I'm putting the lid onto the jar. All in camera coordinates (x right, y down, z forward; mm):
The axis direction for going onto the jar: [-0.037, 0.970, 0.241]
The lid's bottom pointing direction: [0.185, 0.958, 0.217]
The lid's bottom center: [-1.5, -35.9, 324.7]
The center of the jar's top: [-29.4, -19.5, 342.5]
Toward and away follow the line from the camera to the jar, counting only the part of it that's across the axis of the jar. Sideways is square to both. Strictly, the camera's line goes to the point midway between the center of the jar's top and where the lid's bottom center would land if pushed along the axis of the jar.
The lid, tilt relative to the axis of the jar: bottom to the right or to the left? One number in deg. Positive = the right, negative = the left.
13

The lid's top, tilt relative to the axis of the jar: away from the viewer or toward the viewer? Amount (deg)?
Away, 2 degrees

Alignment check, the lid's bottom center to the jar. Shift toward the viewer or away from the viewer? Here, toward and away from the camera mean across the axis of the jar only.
Away

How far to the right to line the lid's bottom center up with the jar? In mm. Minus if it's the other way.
-26.6
